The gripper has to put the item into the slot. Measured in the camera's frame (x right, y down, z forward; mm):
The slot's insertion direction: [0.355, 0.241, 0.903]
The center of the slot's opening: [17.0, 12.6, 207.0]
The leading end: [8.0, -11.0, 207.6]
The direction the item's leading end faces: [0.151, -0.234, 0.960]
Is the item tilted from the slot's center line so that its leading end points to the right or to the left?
left
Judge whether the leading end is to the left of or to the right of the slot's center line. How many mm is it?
left, 6.5 mm
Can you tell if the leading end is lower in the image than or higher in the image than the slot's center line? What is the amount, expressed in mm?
higher, 22.9 mm
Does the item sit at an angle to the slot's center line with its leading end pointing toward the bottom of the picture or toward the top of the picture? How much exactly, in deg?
up, 28 degrees
